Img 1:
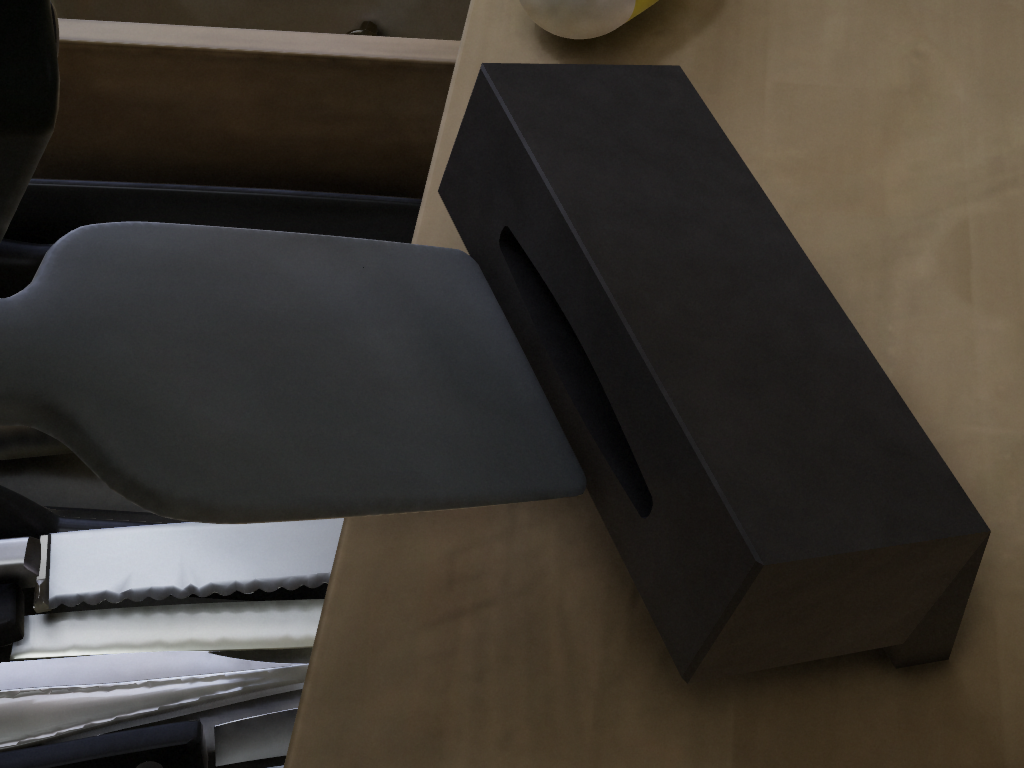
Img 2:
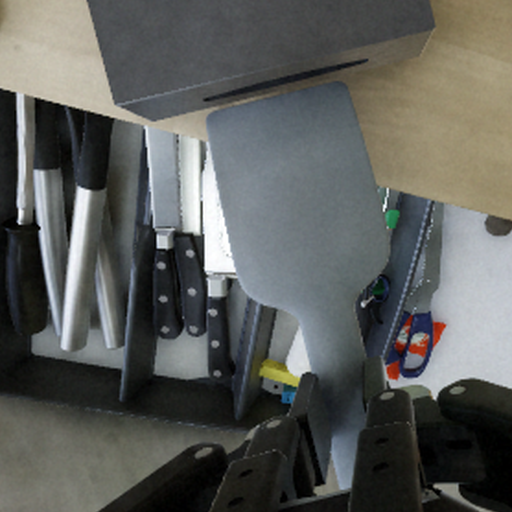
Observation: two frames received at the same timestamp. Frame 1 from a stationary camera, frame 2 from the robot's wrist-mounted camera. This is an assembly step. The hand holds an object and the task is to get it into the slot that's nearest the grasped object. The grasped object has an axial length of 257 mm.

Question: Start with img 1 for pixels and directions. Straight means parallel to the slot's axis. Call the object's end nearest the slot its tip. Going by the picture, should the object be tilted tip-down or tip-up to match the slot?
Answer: tip-up

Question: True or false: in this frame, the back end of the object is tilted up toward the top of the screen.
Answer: True

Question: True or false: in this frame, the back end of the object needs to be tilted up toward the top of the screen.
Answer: False

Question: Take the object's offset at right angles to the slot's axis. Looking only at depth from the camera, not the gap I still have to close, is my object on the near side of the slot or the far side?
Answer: It's on the far side.

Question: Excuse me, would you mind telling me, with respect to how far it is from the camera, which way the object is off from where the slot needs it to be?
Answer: Too far from the camera

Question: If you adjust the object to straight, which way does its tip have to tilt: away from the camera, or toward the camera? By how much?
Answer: Toward the camera, 5 degrees

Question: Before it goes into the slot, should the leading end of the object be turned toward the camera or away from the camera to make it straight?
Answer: toward

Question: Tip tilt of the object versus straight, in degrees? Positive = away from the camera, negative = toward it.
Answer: +5°
